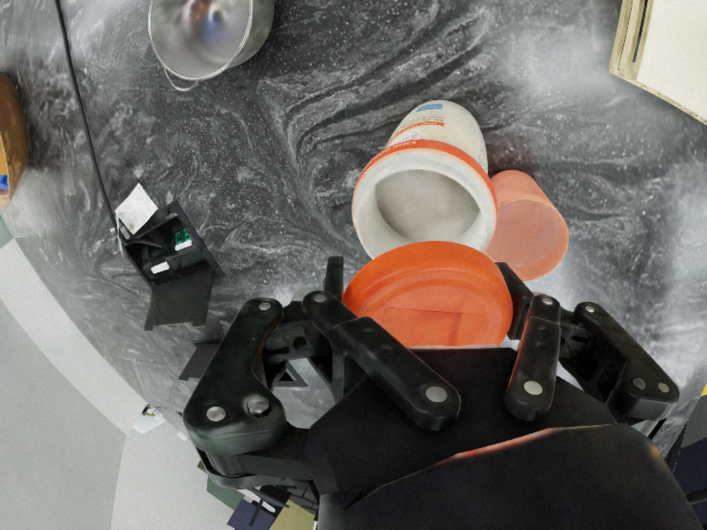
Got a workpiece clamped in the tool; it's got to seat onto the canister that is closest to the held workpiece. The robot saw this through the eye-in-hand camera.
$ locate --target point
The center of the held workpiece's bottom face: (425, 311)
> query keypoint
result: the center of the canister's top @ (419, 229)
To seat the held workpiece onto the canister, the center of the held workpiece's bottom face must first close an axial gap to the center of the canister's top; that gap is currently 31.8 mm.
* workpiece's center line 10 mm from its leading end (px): (428, 328)
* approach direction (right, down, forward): [0.28, -0.58, 0.77]
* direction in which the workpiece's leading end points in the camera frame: [0.01, -0.60, 0.80]
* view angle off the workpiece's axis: 46 deg
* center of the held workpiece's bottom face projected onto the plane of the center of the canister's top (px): (432, 268)
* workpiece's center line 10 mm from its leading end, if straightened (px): (422, 327)
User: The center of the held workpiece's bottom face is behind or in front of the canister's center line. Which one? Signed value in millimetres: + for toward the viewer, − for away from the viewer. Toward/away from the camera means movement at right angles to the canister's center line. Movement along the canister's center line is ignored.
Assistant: -21.1
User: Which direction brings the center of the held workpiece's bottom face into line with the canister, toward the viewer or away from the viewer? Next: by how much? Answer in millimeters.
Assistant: toward, 21.1 mm
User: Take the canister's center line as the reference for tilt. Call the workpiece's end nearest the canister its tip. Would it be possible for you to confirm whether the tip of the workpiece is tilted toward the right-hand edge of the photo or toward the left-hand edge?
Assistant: It is tilted toward the left-hand edge.
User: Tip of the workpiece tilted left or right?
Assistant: Left
